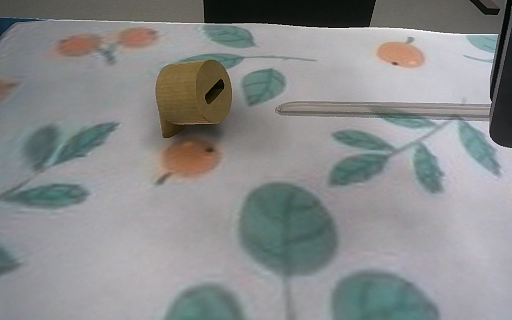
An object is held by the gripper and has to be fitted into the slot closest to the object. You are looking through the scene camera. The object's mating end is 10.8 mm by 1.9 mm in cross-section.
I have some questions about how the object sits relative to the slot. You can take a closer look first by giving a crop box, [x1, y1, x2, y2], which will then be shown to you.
[100, 0, 410, 310]
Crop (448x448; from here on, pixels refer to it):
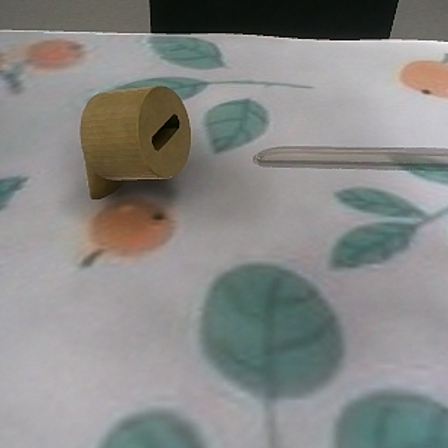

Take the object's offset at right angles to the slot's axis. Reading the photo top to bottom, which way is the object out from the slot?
Toward the bottom

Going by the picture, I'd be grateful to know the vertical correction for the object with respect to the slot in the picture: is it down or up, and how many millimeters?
Up, 6 mm

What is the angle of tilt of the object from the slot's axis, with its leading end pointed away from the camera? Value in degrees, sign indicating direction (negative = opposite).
-2

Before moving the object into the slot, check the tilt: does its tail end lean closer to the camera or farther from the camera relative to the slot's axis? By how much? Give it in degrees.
2° farther

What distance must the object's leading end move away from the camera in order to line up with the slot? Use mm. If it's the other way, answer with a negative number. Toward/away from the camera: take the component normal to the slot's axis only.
+5

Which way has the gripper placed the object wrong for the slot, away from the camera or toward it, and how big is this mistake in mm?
Toward the camera, 5 mm.

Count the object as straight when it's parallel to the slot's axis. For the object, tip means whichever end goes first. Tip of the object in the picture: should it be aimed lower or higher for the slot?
lower

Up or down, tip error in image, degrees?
Up 4°

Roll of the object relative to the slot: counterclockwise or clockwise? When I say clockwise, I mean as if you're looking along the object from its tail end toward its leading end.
Clockwise

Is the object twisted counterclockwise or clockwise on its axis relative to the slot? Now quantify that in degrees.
14° clockwise

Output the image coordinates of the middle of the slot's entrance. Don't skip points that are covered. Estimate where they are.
(166, 132)

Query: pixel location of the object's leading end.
(255, 156)

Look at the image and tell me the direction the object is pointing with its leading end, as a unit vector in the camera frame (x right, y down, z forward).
[-0.89, -0.09, 0.44]

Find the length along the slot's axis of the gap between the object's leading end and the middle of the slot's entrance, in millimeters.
26

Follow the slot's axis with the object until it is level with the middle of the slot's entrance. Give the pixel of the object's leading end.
(155, 160)
